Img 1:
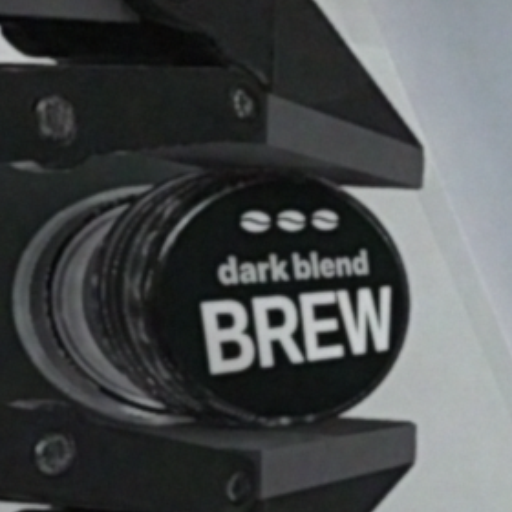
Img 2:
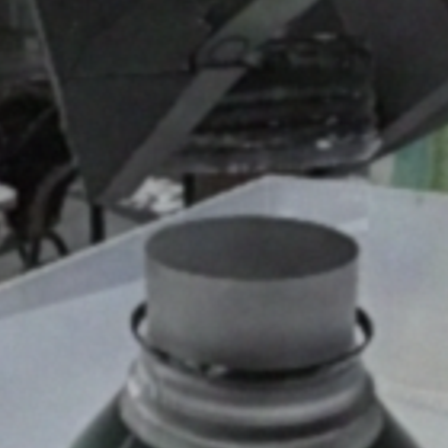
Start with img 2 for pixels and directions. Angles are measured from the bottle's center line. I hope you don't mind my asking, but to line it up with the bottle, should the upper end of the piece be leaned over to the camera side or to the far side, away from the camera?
Camera side
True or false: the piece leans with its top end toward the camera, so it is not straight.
False
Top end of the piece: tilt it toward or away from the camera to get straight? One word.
toward
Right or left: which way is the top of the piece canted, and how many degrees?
Left, 3 degrees
